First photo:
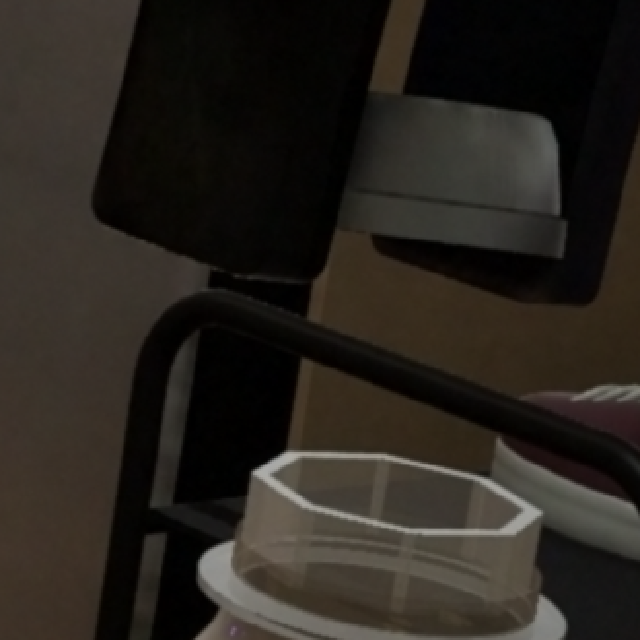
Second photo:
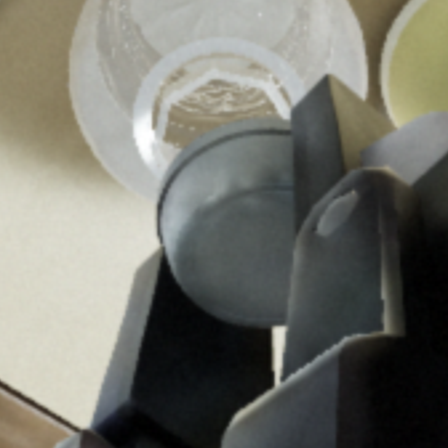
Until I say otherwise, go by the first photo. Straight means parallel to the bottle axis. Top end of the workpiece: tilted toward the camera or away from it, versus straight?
Away
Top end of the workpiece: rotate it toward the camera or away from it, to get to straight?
Toward
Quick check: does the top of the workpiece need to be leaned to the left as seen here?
No.
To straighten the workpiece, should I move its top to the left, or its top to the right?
Top to the right
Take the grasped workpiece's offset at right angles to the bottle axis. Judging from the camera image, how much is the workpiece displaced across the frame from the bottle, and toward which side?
4.6 mm toward the left
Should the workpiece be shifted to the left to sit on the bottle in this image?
No
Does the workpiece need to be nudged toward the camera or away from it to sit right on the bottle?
Toward it
